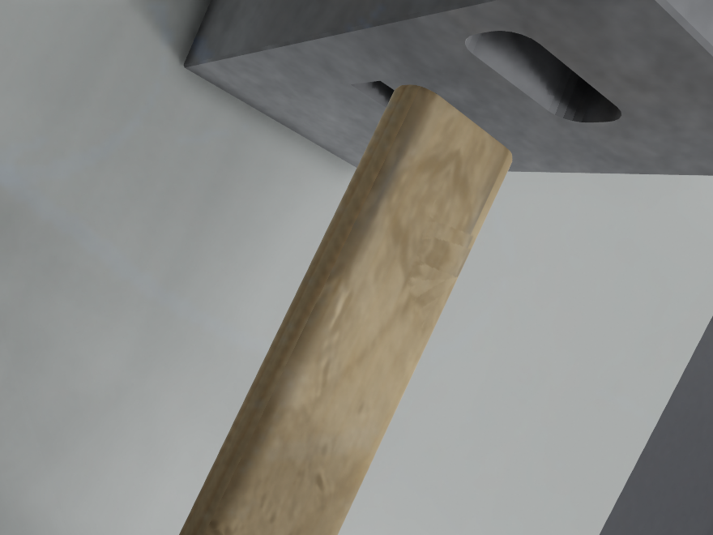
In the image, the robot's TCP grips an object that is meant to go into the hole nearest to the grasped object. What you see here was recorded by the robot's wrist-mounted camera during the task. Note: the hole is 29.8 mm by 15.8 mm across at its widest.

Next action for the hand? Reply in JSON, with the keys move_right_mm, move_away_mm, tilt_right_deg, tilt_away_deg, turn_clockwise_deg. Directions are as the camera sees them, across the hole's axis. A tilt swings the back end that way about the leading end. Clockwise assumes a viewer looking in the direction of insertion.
{"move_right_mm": 11.1, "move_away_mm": -3.8, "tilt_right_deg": 4, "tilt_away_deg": 0, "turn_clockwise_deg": 1}
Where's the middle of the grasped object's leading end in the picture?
(457, 121)
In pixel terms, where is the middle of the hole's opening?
(544, 80)
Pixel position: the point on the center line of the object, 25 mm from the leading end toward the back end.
(394, 253)
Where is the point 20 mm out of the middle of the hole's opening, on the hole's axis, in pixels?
(501, 190)
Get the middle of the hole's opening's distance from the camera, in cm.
15.3 cm
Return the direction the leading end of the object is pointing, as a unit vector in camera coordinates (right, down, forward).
[0.43, -0.90, 0.09]
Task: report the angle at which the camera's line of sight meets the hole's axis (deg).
68°
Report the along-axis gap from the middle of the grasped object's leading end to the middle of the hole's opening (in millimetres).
10.5 mm
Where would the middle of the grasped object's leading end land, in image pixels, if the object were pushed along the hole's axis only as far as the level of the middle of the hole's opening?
(479, 65)
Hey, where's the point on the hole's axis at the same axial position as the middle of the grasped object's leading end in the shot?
(522, 137)
